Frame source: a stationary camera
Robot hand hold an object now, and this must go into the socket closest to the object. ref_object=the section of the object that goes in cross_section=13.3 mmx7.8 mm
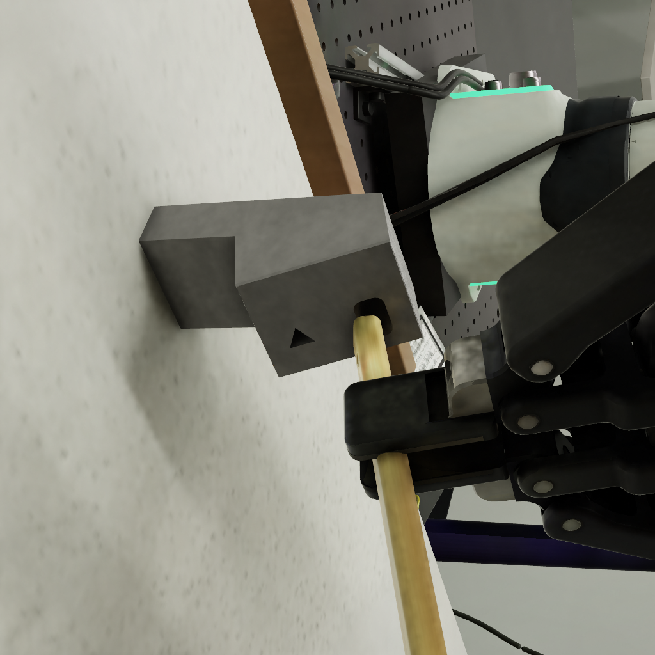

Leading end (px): (365, 328)
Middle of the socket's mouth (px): (373, 318)
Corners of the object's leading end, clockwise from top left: (353, 313), (378, 311), (378, 343), (353, 345)
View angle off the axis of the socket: 39°
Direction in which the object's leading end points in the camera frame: [-0.10, -0.67, 0.74]
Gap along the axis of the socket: 0.19 cm
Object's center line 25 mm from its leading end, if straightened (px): (373, 387)
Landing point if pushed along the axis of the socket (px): (365, 324)
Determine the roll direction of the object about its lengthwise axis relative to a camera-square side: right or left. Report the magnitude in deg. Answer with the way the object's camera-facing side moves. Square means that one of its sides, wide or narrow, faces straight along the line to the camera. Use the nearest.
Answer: 8° right
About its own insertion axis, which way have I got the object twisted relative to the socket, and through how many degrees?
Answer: Clockwise, through 17 degrees.
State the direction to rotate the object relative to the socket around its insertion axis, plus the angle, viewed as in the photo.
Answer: counterclockwise, 17°
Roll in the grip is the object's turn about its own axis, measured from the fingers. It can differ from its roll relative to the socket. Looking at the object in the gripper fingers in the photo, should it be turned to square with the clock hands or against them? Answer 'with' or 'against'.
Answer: against
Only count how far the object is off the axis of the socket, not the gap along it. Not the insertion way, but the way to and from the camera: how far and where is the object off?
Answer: 1.7 mm too far from the camera
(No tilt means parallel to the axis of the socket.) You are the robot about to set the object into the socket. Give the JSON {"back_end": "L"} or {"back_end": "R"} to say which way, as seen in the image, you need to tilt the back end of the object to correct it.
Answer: {"back_end": "L"}
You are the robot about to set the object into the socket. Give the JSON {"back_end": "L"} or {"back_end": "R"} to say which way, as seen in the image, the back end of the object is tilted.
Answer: {"back_end": "R"}
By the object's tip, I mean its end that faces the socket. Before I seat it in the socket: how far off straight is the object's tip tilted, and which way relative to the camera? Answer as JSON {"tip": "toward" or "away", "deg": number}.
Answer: {"tip": "toward", "deg": 3}
